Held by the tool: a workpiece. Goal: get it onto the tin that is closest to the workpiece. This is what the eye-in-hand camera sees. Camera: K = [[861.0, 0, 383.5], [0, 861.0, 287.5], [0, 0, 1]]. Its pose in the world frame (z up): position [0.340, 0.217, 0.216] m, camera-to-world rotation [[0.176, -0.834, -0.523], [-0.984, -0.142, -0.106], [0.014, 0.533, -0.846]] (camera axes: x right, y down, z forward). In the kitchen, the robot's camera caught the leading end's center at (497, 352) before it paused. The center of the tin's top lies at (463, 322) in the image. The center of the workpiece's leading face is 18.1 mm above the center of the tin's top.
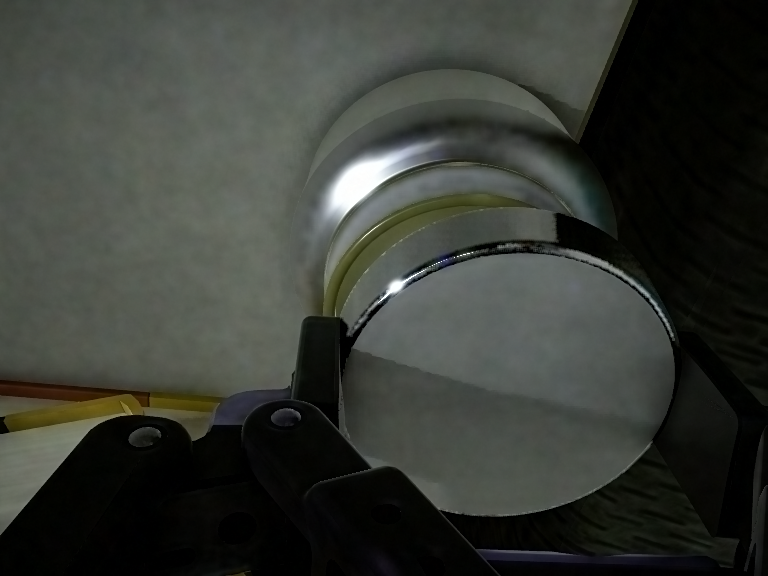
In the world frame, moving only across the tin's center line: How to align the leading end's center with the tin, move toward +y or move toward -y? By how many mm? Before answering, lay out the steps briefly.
Move to the right ≈ -5.7 mm, along [0.38, -0.93, 0.00]
Move away from the viewer ≈ 4.4 mm, along [-0.93, -0.38, 0.00]
y: -5.7 × -0.93 + 4.4 × -0.38 = 3.6 mm
=> +y, 3.6 mm
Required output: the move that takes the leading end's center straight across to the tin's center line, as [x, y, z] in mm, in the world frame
[-6.2, 3.7, 0.0]
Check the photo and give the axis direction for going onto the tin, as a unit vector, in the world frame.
[0.00, 0.00, -1.00]
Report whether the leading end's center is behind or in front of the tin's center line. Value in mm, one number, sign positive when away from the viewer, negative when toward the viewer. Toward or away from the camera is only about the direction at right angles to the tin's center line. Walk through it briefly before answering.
Leading end at (497, 352), tin at (463, 322)
Gap along the axis ≈ 18.1 mm
Pushed straight on, it lands at (486, 301)
Its miss has a component of 16.8 px toward the viewer
Scale that way ≈ 3.85 px/mm
Offset = 16.8 / 3.85 = 4.4 mm
=> -4.4
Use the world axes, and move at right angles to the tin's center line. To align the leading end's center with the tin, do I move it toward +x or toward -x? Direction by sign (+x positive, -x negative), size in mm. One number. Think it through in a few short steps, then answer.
Move to the right ≈ -5.7 mm, along [0.38, -0.93, 0.00]
Move away from the viewer ≈ 4.4 mm, along [-0.93, -0.38, 0.00]
x: -5.7 × 0.38 + 4.4 × -0.93 = -6.3 mm
=> -6.3
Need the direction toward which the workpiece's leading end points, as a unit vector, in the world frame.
[0.00, 0.00, -1.00]
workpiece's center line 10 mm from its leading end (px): (504, 384)
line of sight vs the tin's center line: 35°
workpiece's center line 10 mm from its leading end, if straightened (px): (504, 384)
